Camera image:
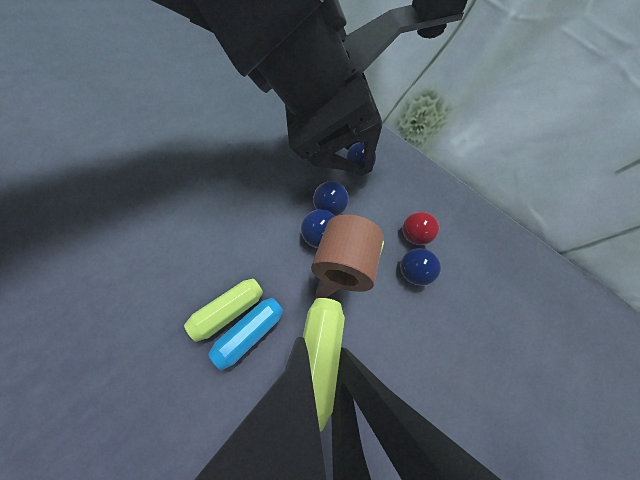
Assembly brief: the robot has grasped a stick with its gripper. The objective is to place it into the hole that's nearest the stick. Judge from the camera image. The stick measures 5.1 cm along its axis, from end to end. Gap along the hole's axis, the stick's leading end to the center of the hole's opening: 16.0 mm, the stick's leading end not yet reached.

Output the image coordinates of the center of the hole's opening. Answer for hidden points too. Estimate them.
(341, 278)
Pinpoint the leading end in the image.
(328, 301)
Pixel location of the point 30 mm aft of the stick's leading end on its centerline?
(317, 366)
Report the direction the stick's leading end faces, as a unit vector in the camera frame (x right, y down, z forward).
[0.19, -0.84, 0.50]
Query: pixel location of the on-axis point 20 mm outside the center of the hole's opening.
(331, 312)
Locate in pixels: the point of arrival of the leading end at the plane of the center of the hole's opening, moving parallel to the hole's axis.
(336, 274)
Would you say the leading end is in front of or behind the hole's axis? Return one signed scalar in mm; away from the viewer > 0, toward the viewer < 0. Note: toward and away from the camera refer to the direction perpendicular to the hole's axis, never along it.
-3
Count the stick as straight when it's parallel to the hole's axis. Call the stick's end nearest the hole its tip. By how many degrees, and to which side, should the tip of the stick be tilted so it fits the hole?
7° to the right
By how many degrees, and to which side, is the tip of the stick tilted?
7° to the left
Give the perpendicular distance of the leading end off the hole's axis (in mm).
4 mm
